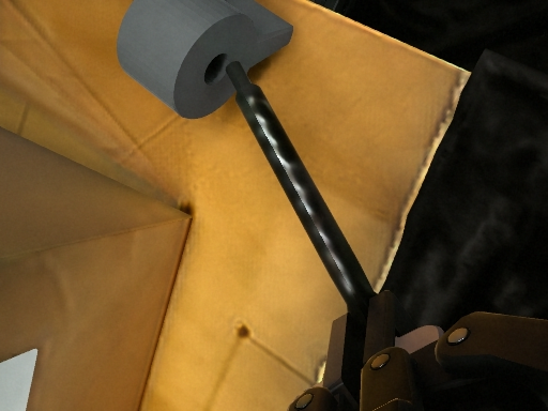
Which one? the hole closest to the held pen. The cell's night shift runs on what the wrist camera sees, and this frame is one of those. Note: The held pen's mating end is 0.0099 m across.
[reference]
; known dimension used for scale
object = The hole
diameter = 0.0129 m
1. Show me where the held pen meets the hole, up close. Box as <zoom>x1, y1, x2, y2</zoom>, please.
<zoom>150, 0, 290, 140</zoom>
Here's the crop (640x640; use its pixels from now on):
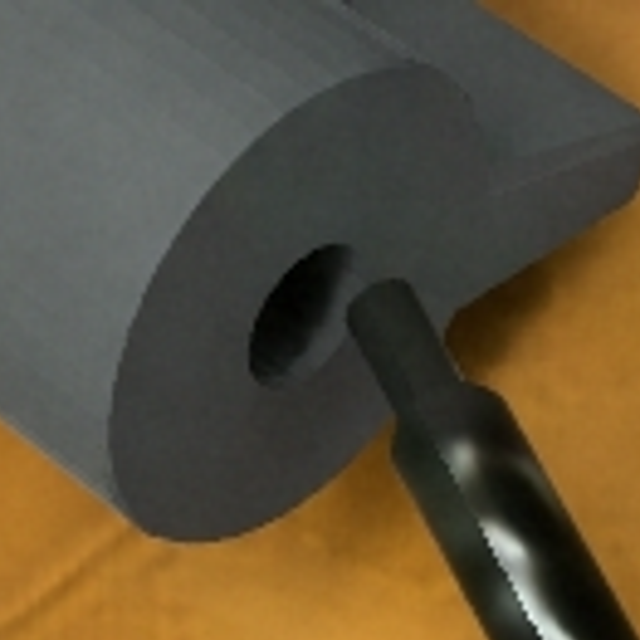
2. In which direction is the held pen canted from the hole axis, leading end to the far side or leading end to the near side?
Far side
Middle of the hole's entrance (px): (307, 317)
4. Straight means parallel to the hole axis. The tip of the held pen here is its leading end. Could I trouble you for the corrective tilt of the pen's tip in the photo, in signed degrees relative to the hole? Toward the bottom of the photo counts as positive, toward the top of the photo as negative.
+21.6°
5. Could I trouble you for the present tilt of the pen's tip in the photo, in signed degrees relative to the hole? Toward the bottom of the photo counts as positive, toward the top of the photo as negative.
-21.6°
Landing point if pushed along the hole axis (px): (345, 281)
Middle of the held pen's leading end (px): (379, 306)
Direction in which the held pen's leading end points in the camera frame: [-0.44, -0.83, 0.34]
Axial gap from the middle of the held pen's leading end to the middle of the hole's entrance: 3.7 mm
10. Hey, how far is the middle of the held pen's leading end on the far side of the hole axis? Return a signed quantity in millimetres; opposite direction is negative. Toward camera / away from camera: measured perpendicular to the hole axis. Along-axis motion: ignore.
1.8
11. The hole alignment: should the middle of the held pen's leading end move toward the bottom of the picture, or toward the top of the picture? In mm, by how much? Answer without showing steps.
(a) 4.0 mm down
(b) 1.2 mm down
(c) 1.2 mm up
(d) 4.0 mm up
a
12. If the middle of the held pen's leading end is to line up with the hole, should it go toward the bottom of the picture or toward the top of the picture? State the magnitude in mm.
4.0 mm down
